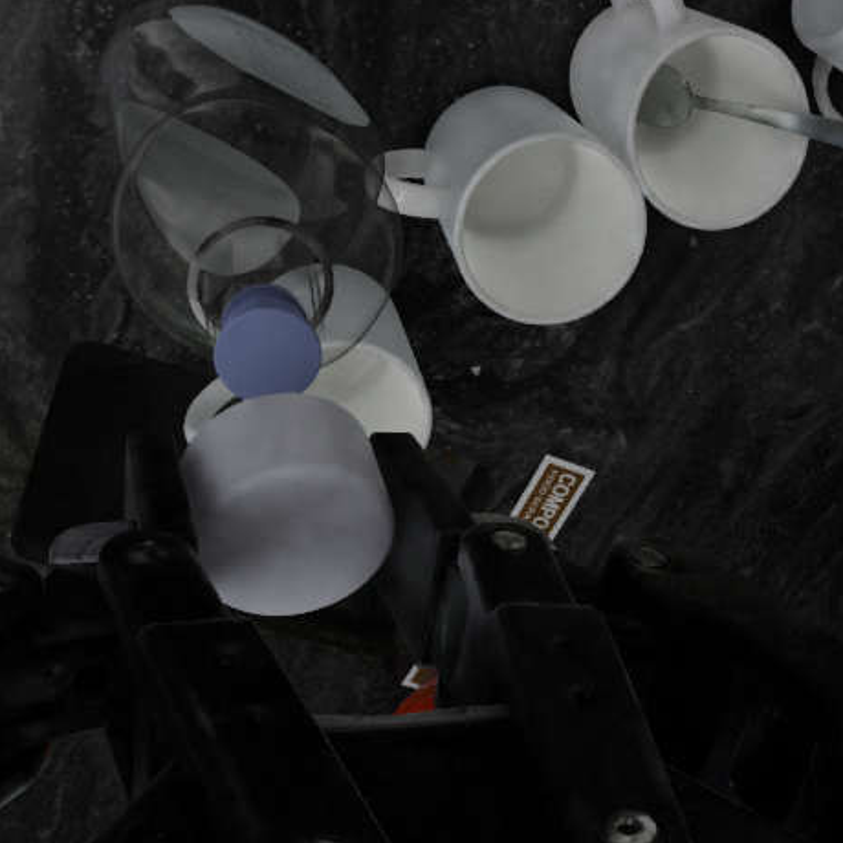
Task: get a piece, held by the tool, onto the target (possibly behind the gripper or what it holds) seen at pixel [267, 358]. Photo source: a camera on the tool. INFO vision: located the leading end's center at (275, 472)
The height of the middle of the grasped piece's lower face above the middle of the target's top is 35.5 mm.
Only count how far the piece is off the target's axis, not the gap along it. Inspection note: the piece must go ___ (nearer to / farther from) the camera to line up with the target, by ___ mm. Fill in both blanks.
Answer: Nearer to, 2 mm
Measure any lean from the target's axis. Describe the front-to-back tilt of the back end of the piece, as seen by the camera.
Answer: Leaning away from the camera
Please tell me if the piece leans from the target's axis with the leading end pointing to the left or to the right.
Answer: left
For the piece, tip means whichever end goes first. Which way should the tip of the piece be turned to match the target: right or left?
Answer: Right
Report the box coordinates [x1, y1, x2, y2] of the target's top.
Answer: [213, 308, 322, 405]
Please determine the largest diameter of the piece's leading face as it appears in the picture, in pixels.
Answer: 197
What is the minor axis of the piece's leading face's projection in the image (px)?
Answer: 148
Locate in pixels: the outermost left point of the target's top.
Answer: (212, 361)
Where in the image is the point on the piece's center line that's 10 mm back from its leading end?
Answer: (286, 514)
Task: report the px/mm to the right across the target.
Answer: 5.3
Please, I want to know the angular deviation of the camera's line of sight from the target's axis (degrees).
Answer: 28.0
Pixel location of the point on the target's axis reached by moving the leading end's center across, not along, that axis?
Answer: (273, 462)
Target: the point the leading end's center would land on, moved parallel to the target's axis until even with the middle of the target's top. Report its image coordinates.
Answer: (269, 366)
